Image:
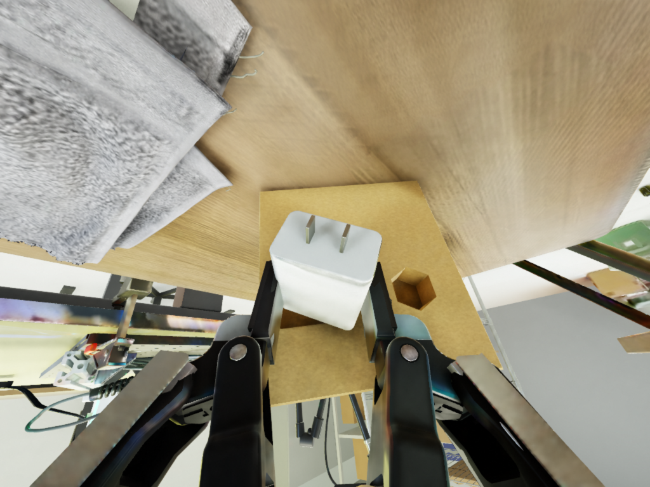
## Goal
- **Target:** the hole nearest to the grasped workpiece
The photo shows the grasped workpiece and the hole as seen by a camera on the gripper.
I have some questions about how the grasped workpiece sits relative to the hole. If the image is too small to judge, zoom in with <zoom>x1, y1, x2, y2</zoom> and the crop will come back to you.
<zoom>240, 190, 440, 390</zoom>
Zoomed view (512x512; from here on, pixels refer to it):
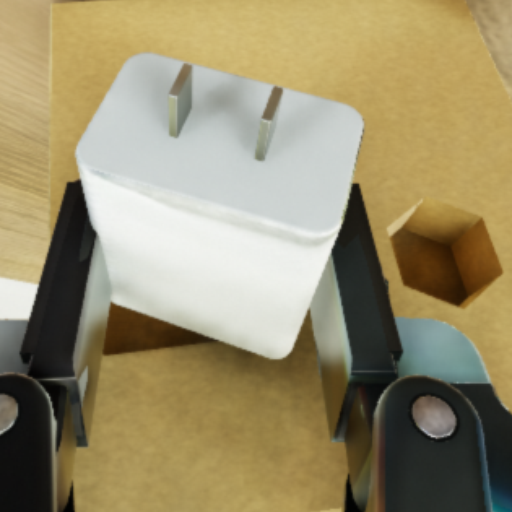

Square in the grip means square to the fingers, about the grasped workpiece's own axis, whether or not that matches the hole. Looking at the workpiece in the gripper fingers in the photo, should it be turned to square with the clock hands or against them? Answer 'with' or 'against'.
against

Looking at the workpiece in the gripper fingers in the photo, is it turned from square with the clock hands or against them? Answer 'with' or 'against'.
with

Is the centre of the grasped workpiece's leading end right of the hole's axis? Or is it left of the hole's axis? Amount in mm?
Right, 6 mm

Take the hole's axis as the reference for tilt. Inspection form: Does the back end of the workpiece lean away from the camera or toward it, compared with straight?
The back end leans 7° away from the camera.

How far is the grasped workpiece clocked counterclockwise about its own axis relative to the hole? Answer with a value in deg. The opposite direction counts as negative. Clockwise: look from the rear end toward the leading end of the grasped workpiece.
-27

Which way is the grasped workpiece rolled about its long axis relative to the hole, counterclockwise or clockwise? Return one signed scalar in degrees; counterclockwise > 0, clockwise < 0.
-27
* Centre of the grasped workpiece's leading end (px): (211, 277)
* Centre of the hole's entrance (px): (183, 281)
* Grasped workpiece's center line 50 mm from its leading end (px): (221, 124)
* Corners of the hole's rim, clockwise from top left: (85, 233), (265, 213), (287, 332), (88, 358)
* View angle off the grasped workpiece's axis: 24 deg
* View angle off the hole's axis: 17 deg
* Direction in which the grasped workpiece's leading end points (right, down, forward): [-0.03, 0.61, 0.79]
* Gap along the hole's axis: 5 mm
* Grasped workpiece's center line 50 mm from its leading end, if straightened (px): (223, 160)
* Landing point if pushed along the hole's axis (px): (211, 283)
